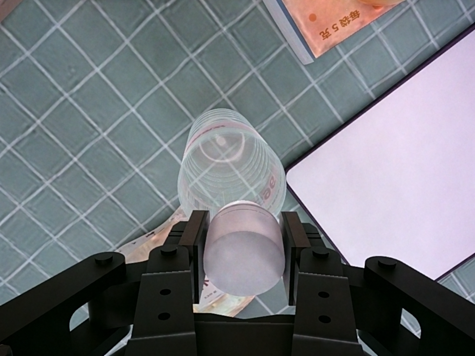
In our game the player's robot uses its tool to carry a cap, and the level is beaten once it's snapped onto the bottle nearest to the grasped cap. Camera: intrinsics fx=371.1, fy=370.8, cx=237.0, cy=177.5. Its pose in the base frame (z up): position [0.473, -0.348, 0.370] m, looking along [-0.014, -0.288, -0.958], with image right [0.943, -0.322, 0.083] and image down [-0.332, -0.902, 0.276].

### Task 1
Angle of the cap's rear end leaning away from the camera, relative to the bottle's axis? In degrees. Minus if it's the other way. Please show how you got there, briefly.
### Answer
Leading end at (244,234)
20 mm back along its center line: (243,264)
If it were straight, that would be at (249,257)
The difference has a component of 5.3 px away from the camera
At about 2.4 px/mm, that's 5.3 / 2.4 = 2.2 mm
Its rear end leans asin(2.2 / 20) = 6° that way, so its leading end points toward the camera
Final answer: 6

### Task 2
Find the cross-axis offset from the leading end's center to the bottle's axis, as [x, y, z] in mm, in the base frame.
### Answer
[-0.3, 0.1, 0.0]

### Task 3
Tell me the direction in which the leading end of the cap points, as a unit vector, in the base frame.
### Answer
[0.14, 0.10, -0.99]

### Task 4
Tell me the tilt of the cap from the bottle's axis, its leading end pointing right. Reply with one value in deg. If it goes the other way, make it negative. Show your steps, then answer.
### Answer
Leading end at (244,234)
20 mm back along its center line: (243,264)
If it were straight, that would be at (249,257)
The difference has a component of 7.1 px left
At about 2.69 px/mm, that's 7.1 / 2.69 = 2.6 mm
Its rear end leans asin(2.6 / 20) = 7° that way, so its leading end points right
Final answer: 7

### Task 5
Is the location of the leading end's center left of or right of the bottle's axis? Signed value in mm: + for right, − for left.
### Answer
0.3

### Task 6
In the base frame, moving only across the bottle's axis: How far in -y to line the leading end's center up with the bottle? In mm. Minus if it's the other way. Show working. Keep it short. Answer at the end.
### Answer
Move right ≈ -0.3 mm, along [0.99, -0.11, 0.00]
Move away from the camera ≈ -0.1 mm, along [-0.11, -0.99, 0.00]
y: -0.3 × -0.11 + -0.1 × -0.99 = 0.1 mm
Final answer: -0.1

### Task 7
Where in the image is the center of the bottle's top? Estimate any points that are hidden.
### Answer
(241,228)

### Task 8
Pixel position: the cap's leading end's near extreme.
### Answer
(236,203)

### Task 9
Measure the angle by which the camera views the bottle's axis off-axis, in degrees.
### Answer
24°

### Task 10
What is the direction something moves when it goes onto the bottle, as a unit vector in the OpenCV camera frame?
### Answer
[-0.08, -0.28, 0.96]

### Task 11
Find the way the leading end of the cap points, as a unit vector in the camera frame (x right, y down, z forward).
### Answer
[0.02, -0.41, 0.91]

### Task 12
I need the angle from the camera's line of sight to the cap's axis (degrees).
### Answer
33°

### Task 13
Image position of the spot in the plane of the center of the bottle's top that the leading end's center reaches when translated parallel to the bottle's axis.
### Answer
(242,228)

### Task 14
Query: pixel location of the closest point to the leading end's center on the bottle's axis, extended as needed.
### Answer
(243,234)
